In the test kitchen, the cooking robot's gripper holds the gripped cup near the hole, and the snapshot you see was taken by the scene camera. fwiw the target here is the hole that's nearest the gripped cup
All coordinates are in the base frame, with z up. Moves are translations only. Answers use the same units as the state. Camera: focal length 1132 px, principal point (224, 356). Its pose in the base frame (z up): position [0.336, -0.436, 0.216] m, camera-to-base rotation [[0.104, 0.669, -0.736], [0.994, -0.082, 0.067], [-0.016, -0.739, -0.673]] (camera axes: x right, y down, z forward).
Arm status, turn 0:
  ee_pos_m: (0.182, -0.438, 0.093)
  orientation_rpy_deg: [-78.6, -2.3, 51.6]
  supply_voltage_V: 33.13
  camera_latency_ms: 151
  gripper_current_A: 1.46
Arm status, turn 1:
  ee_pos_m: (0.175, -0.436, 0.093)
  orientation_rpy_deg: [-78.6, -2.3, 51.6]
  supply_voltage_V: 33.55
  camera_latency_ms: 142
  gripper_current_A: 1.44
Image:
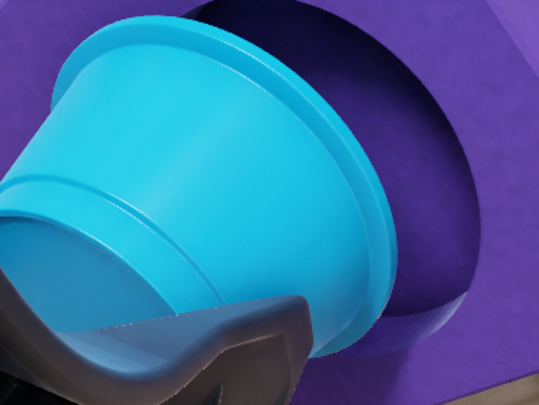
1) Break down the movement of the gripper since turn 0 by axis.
(-0.007, 0.002, 0.000)

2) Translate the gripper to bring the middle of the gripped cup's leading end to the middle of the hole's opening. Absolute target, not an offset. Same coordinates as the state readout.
(0.175, -0.422, 0.094)
